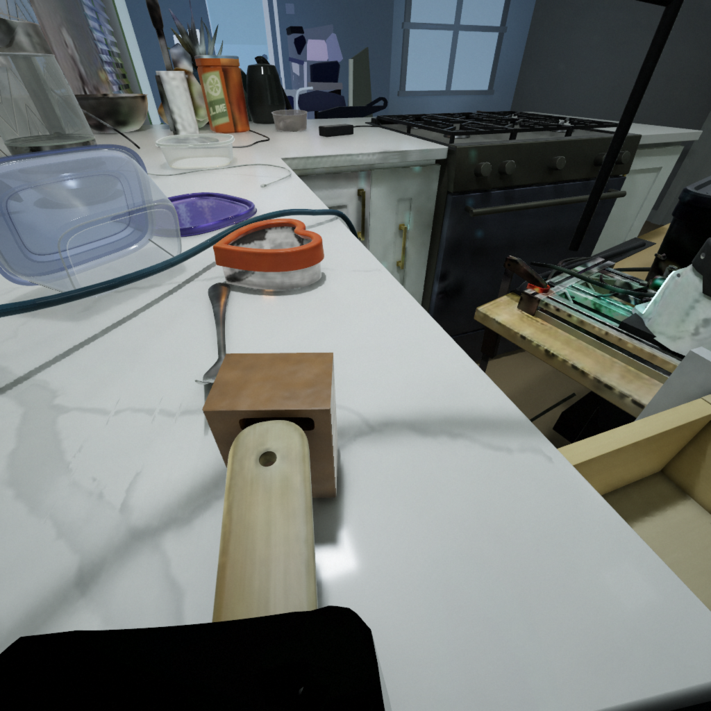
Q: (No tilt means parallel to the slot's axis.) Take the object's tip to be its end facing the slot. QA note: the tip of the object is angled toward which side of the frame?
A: Left

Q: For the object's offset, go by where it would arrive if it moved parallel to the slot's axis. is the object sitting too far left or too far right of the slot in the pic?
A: too far left

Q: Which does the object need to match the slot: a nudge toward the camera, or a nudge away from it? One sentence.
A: It needs a nudge away from the camera.

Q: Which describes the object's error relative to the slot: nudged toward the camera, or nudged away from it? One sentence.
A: It's nudged toward the camera.

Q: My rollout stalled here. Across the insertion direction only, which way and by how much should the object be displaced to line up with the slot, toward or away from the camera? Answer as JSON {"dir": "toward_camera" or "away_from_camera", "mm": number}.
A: {"dir": "away_from_camera", "mm": 3}
